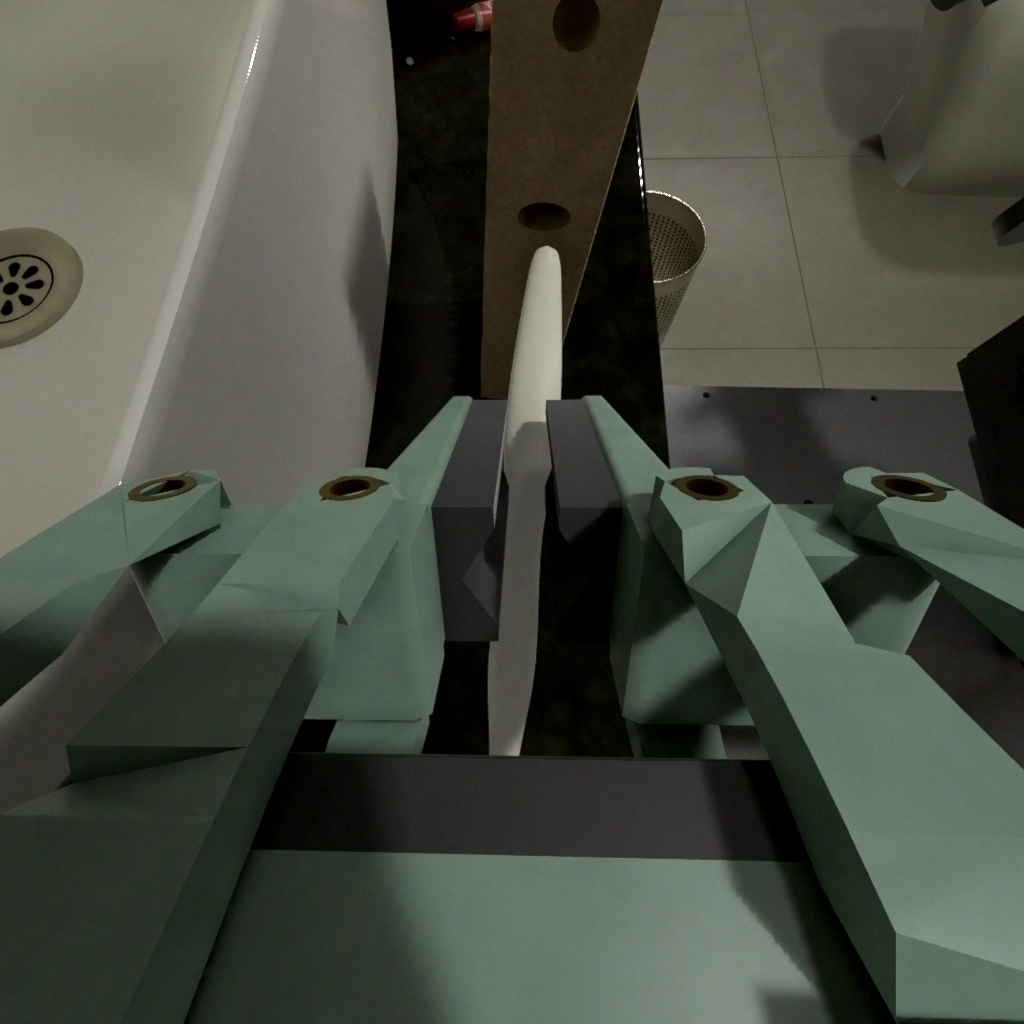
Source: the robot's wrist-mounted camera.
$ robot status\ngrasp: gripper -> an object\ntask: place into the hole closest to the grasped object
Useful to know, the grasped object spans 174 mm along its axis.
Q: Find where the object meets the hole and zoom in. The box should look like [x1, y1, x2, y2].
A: [410, 130, 730, 450]
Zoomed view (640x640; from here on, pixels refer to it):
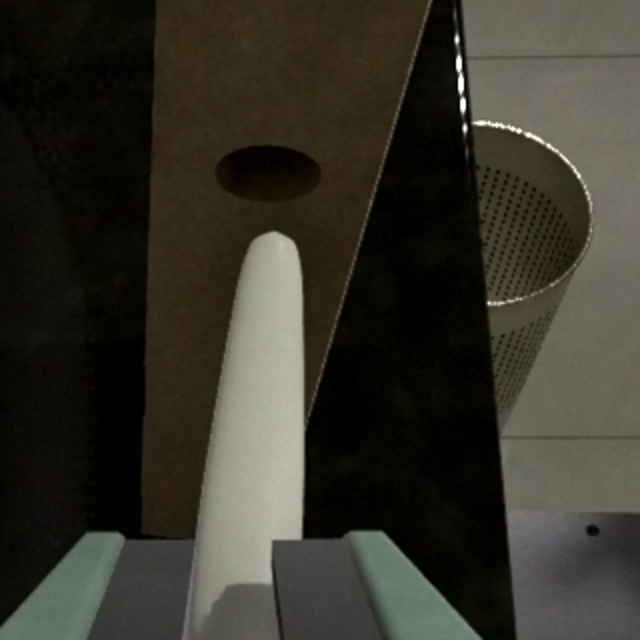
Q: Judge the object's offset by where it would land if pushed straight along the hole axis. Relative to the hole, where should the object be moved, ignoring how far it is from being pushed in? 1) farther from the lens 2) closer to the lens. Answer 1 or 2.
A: 1
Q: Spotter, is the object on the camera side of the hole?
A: Yes
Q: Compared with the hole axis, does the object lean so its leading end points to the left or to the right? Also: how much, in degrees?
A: 0°
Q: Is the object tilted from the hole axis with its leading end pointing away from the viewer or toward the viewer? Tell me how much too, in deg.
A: 5° toward
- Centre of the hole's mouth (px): [268, 174]
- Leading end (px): [274, 234]
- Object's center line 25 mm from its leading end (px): [259, 412]
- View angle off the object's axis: 49°
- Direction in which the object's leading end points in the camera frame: [0.09, -0.98, 0.20]
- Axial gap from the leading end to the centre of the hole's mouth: 12 mm
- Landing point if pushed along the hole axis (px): [280, 164]
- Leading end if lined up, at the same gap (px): [261, 244]
